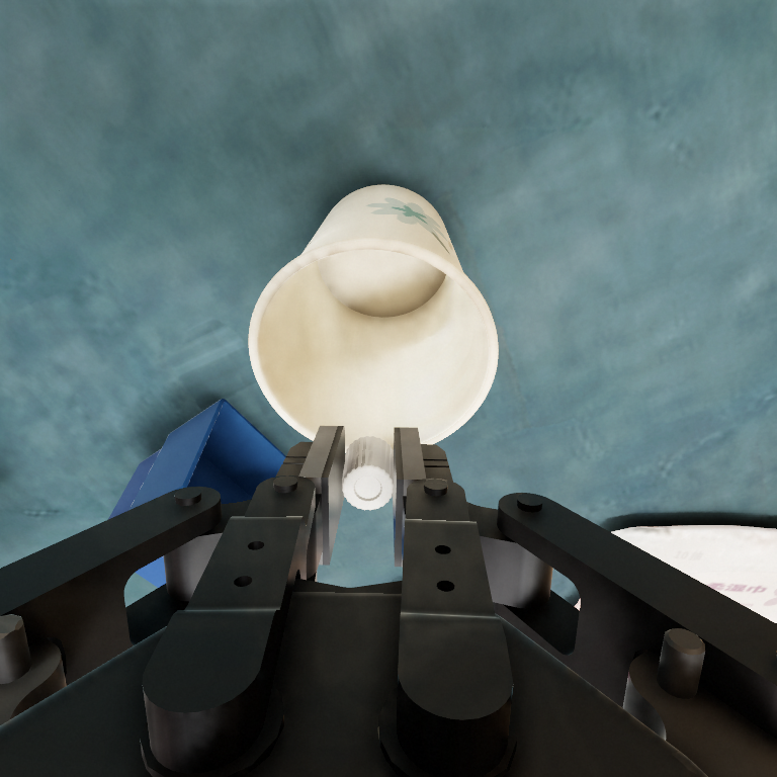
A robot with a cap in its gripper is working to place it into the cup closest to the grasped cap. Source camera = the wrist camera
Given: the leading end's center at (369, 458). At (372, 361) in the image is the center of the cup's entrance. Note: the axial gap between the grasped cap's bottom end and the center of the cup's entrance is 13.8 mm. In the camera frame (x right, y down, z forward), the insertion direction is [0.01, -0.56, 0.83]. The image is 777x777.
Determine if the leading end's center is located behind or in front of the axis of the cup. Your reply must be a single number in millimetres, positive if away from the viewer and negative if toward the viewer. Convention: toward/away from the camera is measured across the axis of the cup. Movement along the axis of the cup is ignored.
26

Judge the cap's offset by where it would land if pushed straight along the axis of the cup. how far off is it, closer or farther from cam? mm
farther, 26 mm

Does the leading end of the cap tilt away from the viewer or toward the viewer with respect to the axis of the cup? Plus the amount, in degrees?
14° away

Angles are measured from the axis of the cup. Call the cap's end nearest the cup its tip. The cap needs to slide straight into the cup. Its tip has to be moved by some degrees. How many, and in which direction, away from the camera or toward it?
14 degrees, toward the camera.
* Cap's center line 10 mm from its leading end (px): (368, 474)
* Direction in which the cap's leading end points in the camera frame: [0.00, -0.34, 0.94]
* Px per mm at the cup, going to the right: 3.4
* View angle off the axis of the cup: 31°
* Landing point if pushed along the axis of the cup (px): (371, 429)
